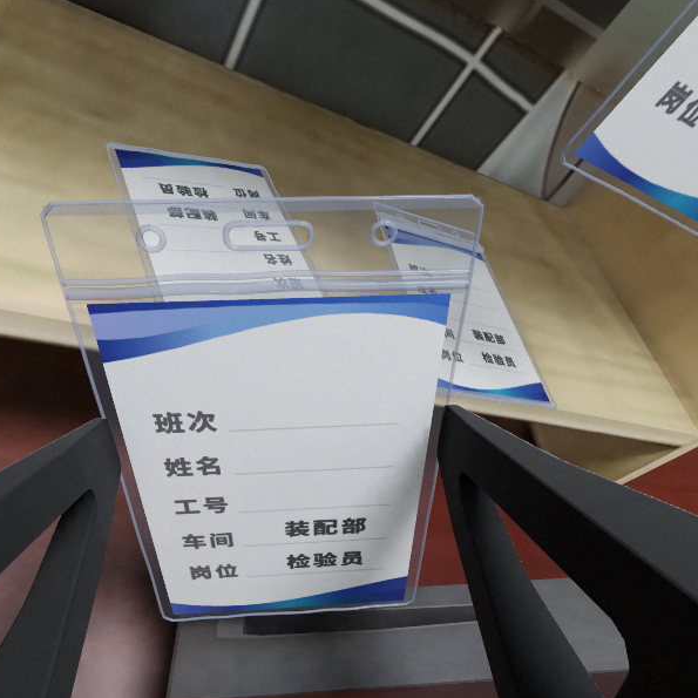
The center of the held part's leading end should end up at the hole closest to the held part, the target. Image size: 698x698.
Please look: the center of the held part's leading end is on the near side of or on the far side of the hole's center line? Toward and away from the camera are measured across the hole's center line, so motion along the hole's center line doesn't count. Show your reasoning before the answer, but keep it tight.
Leading end at (290, 613), hole at (368, 620)
Gap along the axis ≈ 12.3 mm
Pushed straight in, it lands at (291, 635)
Its miss has a component of 19.2 px to the near side
Scale that way ≈ 3.33 px/mm
Offset = 19.2 / 3.33 = 5.8 mm
Answer: near side
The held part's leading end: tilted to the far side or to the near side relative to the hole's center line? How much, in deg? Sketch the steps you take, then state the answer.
Leading end at (290, 613)
50 mm back along its center line: (283, 492)
If it were straight, that would be at (284, 495)
The difference has a component of 2.8 px to the far side
At about 3.48 px/mm, that's 2.8 / 3.48 = 0.8 mm
Its back end leans asin(0.8 / 50) = 1° that way, so its leading end points to the near side
Answer: 1° to the near side
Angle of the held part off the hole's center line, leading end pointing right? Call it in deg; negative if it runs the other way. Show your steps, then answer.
Leading end at (290, 613)
50 mm back along its center line: (283, 492)
If it were straight, that would be at (284, 495)
The difference has a component of 1.9 px left
At about 4.36 px/mm, that's 1.9 / 4.36 = 0.4 mm
Its back end leans asin(0.4 / 50) = 0° that way
Answer: 0
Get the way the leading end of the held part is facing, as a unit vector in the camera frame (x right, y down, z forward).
[0.00, 0.83, 0.56]
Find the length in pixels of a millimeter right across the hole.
3.3
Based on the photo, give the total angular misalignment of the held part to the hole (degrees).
1
